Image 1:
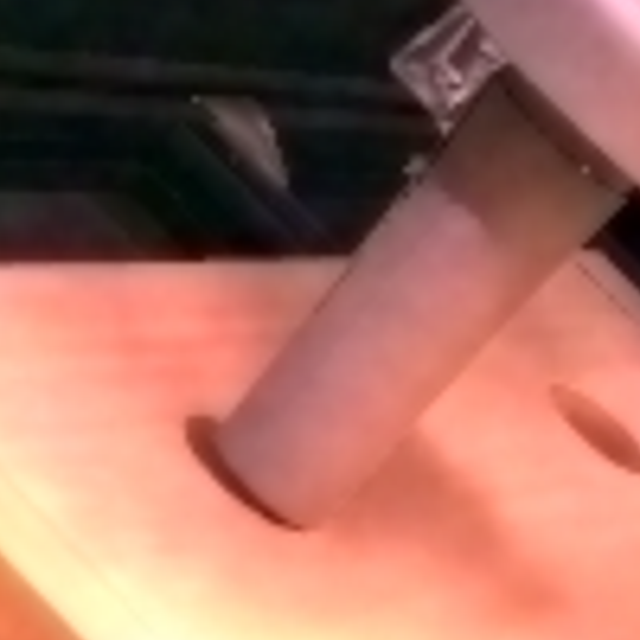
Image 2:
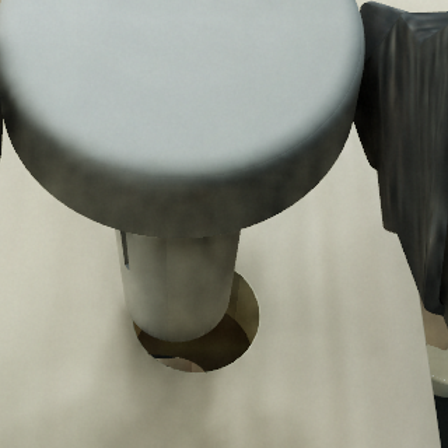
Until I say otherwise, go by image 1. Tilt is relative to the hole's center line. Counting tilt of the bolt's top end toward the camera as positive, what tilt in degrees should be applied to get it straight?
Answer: 5°
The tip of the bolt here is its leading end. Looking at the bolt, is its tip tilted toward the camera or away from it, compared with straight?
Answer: toward
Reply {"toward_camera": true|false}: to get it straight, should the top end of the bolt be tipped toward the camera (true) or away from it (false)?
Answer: {"toward_camera": true}
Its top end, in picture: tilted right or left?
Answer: right
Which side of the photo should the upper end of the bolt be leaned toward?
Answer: The left.
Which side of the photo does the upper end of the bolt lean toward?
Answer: The right.
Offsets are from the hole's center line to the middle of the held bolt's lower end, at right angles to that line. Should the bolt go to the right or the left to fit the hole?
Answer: It should go to the left.
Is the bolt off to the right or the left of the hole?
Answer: It's off to the right.
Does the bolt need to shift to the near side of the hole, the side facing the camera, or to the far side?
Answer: far
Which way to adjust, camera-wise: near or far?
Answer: Far.
